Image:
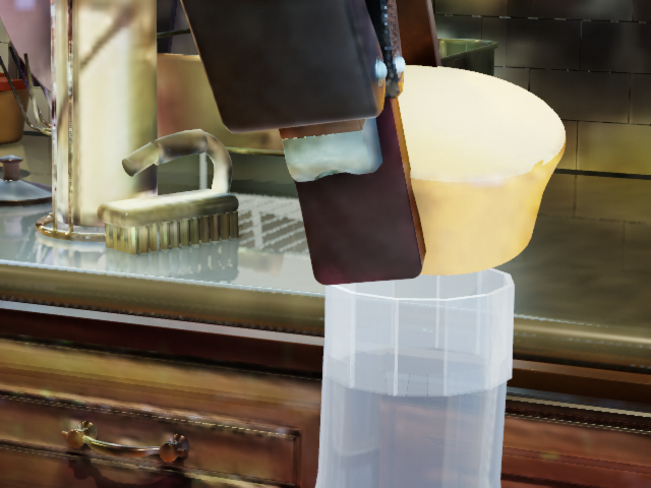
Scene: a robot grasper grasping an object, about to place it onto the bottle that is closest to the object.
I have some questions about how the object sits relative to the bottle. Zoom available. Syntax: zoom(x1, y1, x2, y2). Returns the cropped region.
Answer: zoom(250, 0, 620, 370)
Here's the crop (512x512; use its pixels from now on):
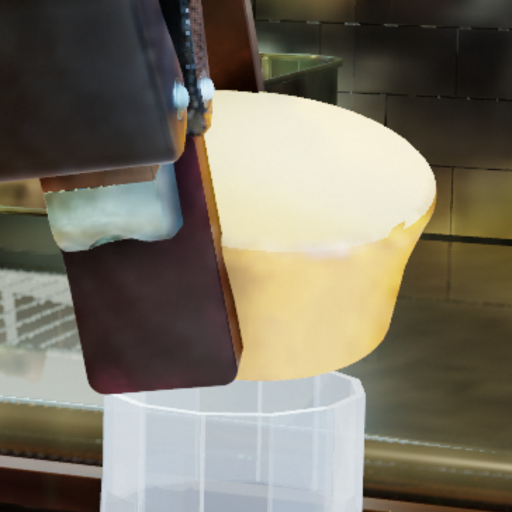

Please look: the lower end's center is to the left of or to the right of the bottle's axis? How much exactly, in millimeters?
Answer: Right, 1.2 mm

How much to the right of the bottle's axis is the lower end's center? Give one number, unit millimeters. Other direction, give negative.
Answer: +1.2

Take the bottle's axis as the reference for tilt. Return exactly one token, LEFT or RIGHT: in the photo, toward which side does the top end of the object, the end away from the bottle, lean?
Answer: RIGHT

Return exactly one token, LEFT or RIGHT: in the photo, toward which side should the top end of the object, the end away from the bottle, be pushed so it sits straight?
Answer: LEFT

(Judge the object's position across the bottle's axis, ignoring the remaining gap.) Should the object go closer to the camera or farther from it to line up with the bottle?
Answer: Farther

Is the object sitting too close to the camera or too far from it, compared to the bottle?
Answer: Too close

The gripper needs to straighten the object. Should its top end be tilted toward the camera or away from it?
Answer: away
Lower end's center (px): [240, 304]
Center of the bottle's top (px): [231, 385]
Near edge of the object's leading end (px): [235, 381]
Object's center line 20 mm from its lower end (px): [252, 185]
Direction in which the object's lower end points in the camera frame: [-0.06, 0.86, 0.50]
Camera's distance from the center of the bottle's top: 37.5 cm
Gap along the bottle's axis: 14.2 mm
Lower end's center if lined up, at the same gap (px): [232, 294]
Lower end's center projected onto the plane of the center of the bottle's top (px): [238, 396]
